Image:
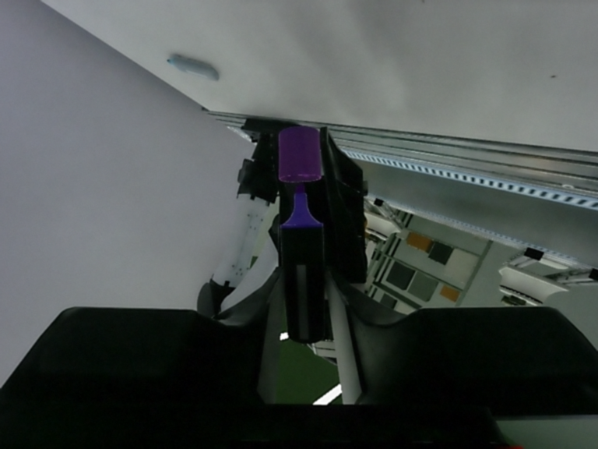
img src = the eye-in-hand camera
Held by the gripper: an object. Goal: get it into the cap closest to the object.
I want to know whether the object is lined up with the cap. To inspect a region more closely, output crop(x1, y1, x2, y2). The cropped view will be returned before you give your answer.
crop(250, 150, 350, 250)
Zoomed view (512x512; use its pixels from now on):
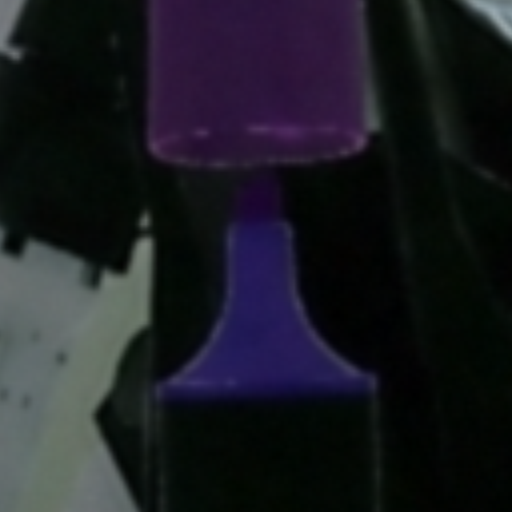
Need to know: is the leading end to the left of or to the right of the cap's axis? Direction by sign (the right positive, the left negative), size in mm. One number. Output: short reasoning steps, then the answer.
Leading end at [258, 172], cap at [257, 146]
Gap along the axis ≈ 3.3 mm
Pushed straight in, it lands at [257, 147]
Its miss has a component of 0.2 px to the left
Scale that way ≈ 8.01 px/mm
Offset = 0.2 / 8.01 = 0.0 mm
Final answer: 0.0
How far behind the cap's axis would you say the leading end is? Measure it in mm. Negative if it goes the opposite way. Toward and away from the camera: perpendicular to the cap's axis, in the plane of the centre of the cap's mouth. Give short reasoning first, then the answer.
Leading end at [258, 172], cap at [257, 146]
Gap along the axis ≈ 3.3 mm
Pushed straight in, it lands at [257, 147]
Its miss has a component of 0.6 px away from the viewer
Scale that way ≈ 2.17 px/mm
Offset = 0.6 / 2.17 = 0.3 mm
Final answer: 0.3
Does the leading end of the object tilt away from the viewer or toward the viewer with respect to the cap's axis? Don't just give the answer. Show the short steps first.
If it were straight, the object would be seen about 76° from end-on
It's seen about 82° from end-on
Its back end leans 82 - 76 = 6° away from the viewer, so its leading end points toward the viewer
Final answer: Toward
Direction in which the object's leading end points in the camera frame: [-0.04, -1.00, -0.03]
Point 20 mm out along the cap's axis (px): [261, 304]
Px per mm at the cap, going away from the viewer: 2.2
